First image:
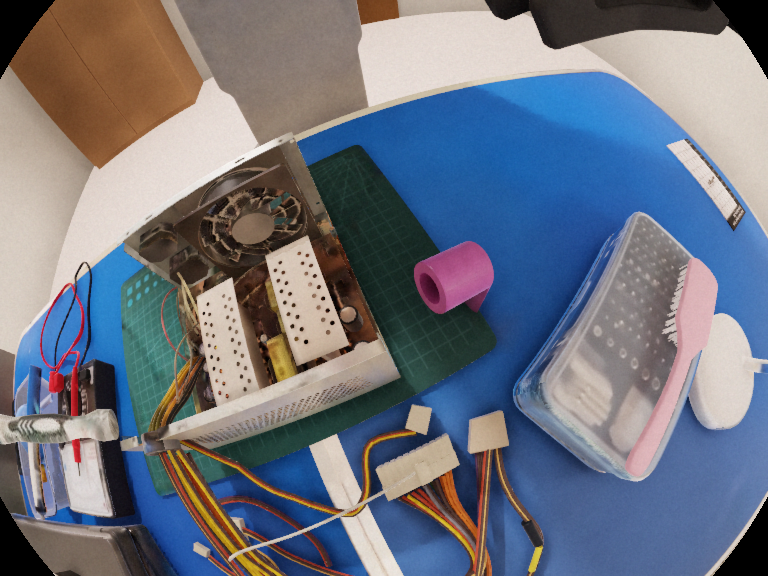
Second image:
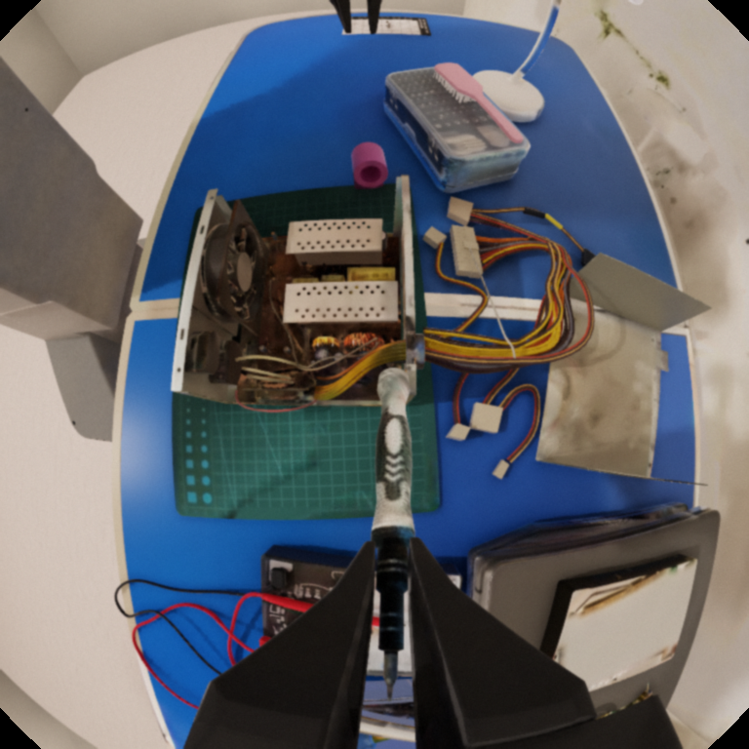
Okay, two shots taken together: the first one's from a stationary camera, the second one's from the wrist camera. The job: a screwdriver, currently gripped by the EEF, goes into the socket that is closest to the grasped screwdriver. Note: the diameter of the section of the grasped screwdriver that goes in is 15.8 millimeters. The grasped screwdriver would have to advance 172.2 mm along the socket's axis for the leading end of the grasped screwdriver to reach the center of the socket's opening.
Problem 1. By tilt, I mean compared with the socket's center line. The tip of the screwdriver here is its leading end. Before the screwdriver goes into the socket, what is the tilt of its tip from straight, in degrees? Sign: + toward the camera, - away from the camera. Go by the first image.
-20°

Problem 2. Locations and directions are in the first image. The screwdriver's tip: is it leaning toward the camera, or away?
away

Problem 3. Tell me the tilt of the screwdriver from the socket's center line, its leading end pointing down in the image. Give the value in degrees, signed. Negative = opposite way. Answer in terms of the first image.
15

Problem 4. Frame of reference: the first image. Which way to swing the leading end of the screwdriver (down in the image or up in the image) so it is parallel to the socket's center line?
Up
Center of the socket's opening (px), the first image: (429, 288)
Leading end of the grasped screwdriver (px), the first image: (114, 424)
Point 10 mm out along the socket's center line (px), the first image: (412, 297)
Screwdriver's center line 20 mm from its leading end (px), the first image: (82, 426)
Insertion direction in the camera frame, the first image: [0.87, -0.40, 0.30]
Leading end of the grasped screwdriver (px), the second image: (393, 377)
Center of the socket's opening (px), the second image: (370, 174)
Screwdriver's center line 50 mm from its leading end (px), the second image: (393, 464)
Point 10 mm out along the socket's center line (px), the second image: (372, 181)
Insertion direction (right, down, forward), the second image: [-0.10, -0.92, 0.38]
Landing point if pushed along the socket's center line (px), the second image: (365, 172)
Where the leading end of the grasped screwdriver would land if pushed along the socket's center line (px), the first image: (425, 280)

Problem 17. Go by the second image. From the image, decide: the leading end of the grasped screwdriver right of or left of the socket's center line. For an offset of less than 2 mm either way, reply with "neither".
Left

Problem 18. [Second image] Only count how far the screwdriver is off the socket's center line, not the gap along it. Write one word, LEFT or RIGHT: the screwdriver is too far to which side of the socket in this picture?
LEFT
